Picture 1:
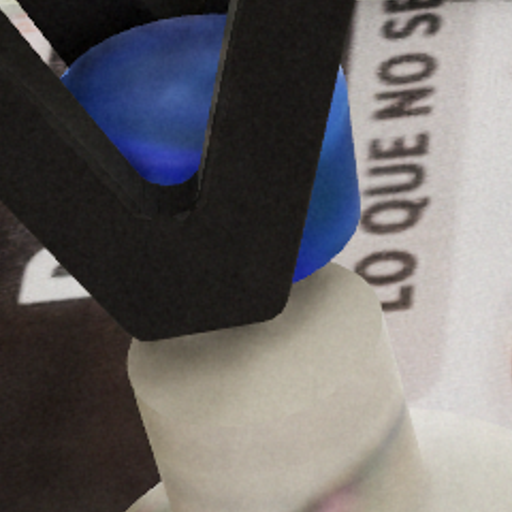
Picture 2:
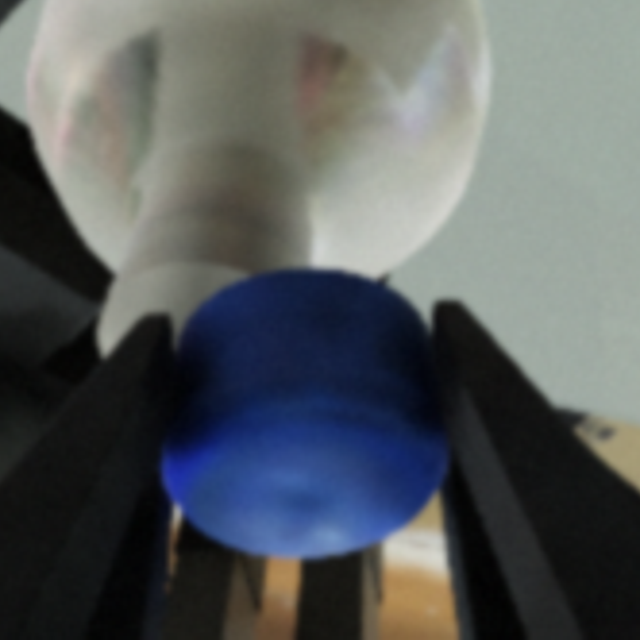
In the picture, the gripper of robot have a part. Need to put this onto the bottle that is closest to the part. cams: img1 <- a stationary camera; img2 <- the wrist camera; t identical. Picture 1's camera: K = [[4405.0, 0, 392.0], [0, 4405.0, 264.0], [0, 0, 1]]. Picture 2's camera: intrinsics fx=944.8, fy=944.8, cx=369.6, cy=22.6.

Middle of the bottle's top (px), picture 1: x=254, y=339
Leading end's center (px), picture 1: x=211, y=221
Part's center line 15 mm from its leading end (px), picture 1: x=191, y=84
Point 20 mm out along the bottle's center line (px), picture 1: x=204, y=170
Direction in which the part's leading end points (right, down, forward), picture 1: [0.10, 0.83, 0.55]
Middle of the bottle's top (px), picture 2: x=201, y=344
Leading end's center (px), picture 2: x=305, y=357
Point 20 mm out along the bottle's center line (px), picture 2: x=164, y=495
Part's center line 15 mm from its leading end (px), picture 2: x=307, y=485
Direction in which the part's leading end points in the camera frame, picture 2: [-0.07, -0.53, 0.85]
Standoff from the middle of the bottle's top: 4.8 mm
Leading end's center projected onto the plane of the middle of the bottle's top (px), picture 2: x=308, y=326
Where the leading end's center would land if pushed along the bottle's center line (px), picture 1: x=222, y=260
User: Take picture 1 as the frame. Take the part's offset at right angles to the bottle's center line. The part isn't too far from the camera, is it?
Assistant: Yes, it is.
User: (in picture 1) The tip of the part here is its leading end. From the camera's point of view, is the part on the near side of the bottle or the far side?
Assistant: The far side.
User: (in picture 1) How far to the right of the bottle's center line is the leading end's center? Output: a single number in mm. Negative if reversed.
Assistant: -0.7
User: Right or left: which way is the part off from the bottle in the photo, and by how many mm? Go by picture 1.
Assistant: Left, 0.7 mm
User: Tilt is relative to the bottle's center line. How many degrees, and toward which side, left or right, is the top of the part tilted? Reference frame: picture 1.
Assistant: 7 degrees, right
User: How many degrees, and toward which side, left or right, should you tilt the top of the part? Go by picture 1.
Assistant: 7 degrees, left
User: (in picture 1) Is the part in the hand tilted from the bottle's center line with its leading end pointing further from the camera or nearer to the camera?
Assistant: Nearer
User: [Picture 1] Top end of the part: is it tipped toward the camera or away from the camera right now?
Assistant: away
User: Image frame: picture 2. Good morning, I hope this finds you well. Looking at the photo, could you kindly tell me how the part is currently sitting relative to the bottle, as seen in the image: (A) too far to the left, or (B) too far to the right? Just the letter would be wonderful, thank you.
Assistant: B
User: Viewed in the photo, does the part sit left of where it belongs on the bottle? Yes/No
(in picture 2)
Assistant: No
